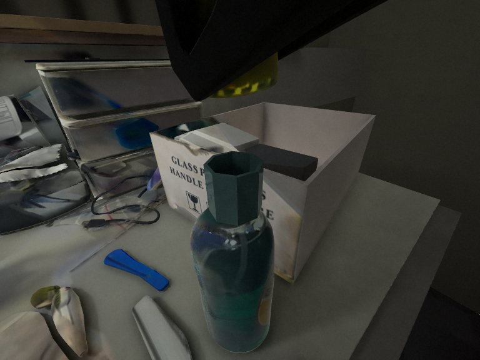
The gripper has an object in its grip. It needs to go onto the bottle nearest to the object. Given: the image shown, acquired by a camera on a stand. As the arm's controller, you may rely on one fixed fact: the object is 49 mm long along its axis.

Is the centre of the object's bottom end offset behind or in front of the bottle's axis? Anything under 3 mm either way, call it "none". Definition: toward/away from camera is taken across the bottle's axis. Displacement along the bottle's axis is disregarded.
behind
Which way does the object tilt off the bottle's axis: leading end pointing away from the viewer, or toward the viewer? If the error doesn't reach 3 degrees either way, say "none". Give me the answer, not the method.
away
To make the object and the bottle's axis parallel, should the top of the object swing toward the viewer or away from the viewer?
away
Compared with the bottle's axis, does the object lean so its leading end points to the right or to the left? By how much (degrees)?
7 degrees right
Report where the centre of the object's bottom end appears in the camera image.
[237, 87]
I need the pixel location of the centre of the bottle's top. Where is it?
[234, 162]
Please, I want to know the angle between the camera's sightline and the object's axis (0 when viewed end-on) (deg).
79
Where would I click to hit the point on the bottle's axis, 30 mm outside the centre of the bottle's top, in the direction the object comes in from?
[231, 77]
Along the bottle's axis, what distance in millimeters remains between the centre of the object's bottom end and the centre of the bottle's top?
26.3 mm
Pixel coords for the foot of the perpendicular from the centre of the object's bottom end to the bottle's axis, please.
[231, 89]
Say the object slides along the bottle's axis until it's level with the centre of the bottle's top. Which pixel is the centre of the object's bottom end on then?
[238, 155]
